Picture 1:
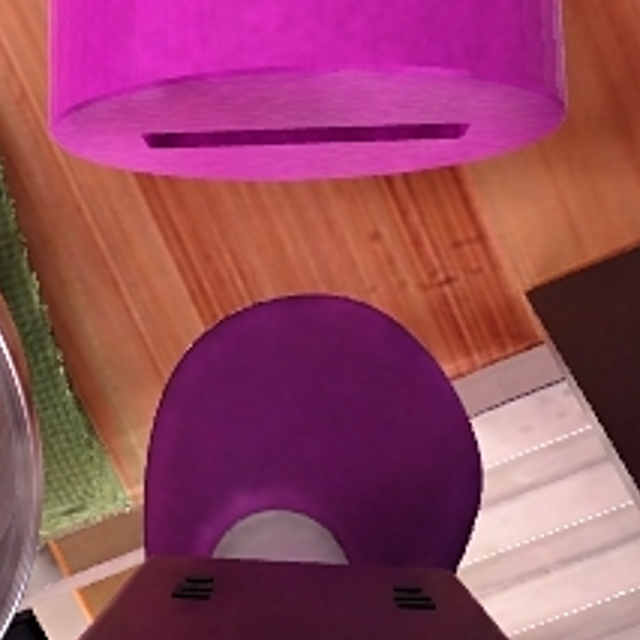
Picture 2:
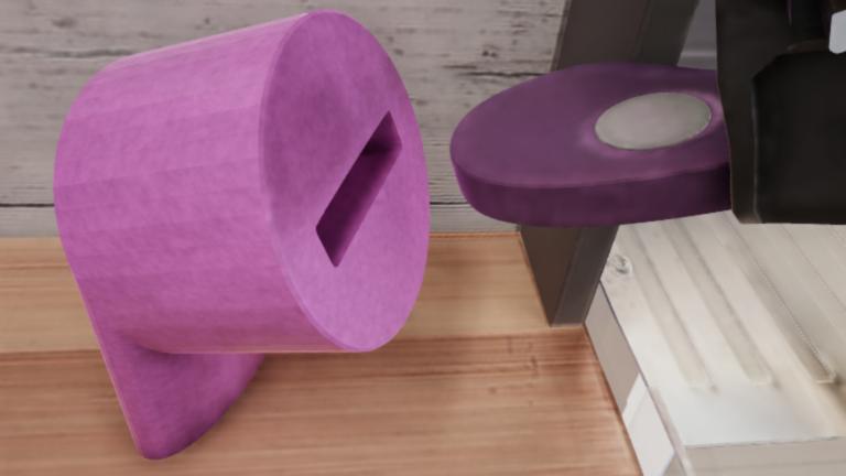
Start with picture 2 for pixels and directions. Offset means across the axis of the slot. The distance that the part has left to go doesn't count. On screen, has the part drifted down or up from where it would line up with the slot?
Up
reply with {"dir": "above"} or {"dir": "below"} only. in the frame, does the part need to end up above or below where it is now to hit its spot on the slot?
{"dir": "below"}
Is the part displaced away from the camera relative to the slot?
No
